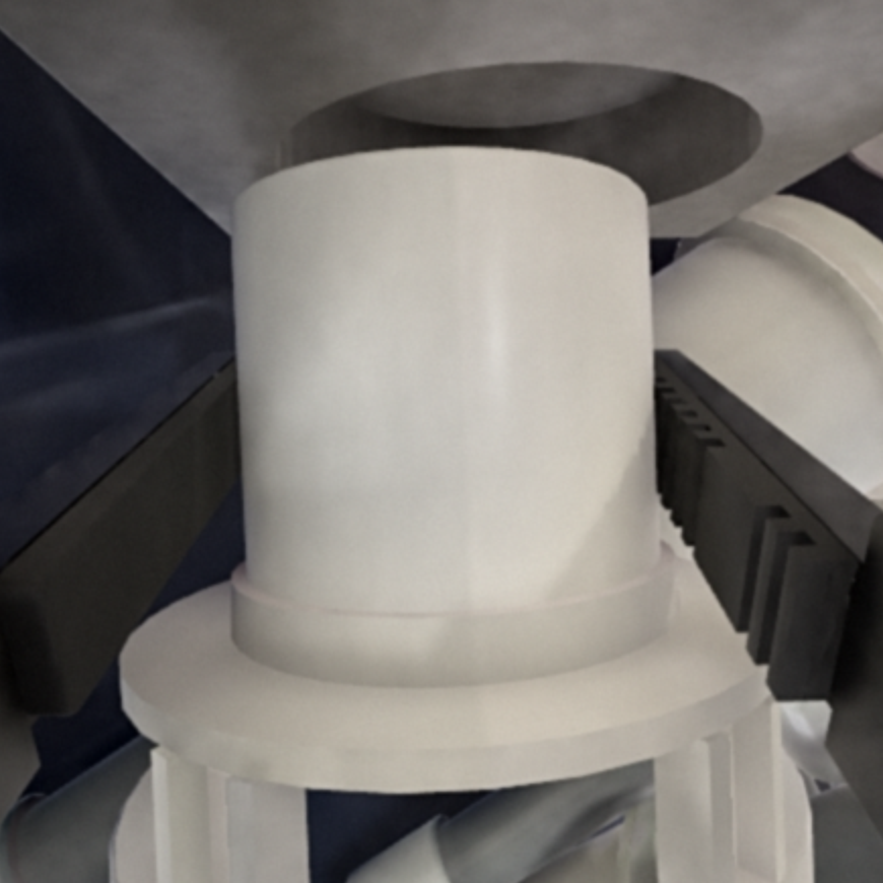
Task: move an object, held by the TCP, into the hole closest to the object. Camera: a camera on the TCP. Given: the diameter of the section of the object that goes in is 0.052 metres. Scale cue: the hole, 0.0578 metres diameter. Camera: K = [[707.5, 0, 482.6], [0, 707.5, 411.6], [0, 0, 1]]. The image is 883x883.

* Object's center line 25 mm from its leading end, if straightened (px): (449, 409)
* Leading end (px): (441, 217)
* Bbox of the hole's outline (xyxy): [276, 62, 764, 227]
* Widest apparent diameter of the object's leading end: 416 px
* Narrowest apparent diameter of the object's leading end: 113 px
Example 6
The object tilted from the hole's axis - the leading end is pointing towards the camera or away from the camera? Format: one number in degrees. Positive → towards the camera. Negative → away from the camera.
0
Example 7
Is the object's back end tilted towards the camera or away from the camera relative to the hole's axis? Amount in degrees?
0 degrees
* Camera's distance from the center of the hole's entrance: 9.3 cm
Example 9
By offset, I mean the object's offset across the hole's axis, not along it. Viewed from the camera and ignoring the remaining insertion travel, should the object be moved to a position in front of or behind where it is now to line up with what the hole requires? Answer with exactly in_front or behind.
in_front
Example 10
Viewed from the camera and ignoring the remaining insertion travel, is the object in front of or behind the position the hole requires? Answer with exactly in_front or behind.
behind
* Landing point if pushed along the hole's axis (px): (440, 182)
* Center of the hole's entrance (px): (515, 171)
